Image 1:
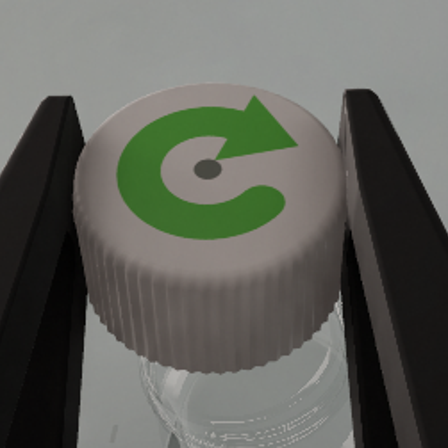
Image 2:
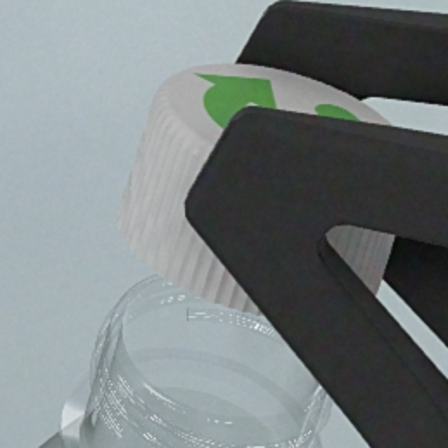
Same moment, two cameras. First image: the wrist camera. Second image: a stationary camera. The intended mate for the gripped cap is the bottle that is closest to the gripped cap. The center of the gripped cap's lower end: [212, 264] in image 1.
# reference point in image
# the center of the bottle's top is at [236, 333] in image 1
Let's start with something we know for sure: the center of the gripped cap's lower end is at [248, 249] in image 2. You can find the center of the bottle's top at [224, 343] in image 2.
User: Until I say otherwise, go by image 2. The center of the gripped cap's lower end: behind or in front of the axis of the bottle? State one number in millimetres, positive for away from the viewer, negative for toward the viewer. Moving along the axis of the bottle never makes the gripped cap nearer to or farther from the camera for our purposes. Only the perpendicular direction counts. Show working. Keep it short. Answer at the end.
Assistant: Image 2: bottom at [248, 249], bottle at [224, 343]
Image 1: bottom at [212, 264], bottle at [236, 333]
Let g be the gap along the axis, d the offset away from image 2's camera, and s the offset to the right in image 2
s ≈ -0.4 mm
In image 2 it looks 11.1 mm out along the axis: 0.76 g + 0.66 d = 11.1
In image 1 it looks 0.7 mm across the axis (right is positive): 0.94 d - 0.34 s = 0.7
Solving: g = 14.1 mm, d = 0.6 mm
Answer: +0.6
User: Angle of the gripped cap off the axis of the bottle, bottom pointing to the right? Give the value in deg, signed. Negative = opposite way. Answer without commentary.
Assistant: 0
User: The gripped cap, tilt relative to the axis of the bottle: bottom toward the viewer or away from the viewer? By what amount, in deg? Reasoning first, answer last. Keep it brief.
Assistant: If it were straight, the gripped cap would be seen about 51° from end-on
It's seen about 64° from end-on
Its back end leans 64 - 51 = 13° away from the viewer, so its bottom points toward the viewer
Answer: 13° toward
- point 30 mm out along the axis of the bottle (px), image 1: [170, 182]
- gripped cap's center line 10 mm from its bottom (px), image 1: [210, 210]
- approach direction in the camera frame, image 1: [0.31, 0.68, 0.67]
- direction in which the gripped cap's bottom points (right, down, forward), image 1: [0.08, 0.69, 0.72]
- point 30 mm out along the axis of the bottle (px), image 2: [282, 150]
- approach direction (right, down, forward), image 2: [-0.27, 0.78, 0.56]
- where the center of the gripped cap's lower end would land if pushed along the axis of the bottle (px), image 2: [221, 339]
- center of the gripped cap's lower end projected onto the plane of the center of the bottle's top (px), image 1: [241, 329]
